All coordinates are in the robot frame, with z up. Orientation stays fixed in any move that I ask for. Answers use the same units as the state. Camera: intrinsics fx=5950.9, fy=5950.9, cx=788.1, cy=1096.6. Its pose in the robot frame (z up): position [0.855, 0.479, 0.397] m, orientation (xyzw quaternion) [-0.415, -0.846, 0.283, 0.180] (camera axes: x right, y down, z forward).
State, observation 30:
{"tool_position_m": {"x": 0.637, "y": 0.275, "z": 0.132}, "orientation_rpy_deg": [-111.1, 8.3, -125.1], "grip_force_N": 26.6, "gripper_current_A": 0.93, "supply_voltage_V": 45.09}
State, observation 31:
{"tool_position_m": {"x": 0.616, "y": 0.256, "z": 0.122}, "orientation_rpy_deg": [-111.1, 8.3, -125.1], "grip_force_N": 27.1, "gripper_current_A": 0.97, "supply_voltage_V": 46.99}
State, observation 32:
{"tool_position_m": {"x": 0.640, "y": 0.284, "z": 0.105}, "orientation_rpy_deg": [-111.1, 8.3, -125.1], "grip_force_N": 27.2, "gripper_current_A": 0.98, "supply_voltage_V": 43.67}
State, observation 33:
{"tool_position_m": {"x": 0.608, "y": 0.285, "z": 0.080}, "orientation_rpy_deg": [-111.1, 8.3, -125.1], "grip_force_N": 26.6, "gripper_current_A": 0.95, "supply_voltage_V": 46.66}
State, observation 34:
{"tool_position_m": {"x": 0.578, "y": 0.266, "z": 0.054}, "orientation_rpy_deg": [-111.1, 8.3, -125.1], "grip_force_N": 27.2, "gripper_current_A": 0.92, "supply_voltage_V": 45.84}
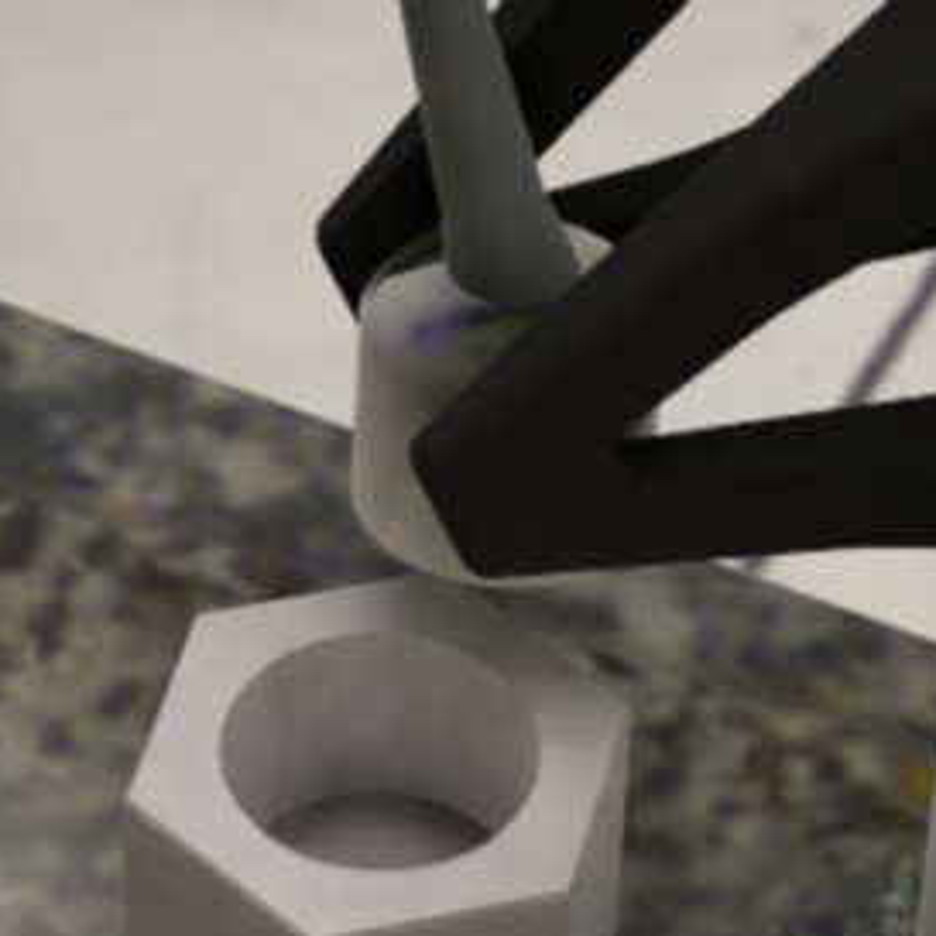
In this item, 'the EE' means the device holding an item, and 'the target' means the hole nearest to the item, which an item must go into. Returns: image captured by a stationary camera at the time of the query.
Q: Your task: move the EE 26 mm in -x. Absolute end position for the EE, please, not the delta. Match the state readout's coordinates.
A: {"x": 0.552, "y": 0.266, "z": 0.054}
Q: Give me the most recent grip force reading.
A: 27.2 N
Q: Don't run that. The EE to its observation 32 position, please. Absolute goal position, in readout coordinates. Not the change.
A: {"x": 0.640, "y": 0.284, "z": 0.105}
